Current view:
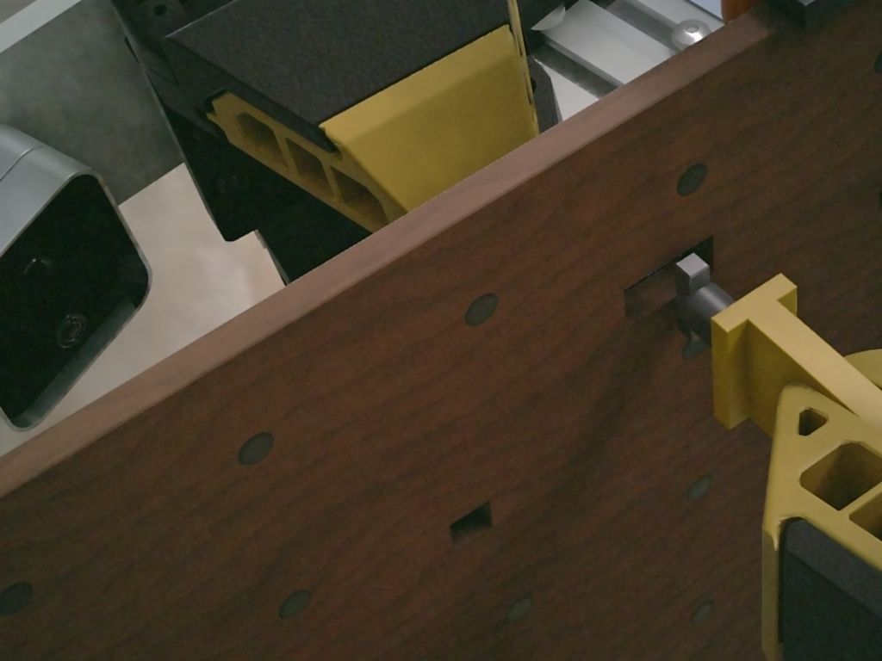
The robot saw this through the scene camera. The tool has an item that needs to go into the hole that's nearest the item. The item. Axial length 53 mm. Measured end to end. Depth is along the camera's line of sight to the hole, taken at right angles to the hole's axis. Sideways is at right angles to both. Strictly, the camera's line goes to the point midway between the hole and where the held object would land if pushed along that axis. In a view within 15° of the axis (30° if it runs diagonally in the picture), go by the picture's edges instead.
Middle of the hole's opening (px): x=669, y=281
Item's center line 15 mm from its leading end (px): x=747, y=345
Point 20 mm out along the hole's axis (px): x=751, y=356
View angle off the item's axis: 59°
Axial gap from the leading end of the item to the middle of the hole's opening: 1.8 mm
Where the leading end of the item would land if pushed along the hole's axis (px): x=678, y=284
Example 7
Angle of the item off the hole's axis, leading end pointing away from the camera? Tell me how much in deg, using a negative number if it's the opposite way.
+1
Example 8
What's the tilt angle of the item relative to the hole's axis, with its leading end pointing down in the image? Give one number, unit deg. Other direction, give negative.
0
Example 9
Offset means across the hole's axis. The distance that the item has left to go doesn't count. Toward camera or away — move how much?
2.7 mm toward the camera.
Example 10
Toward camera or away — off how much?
2.7 mm away from the camera.
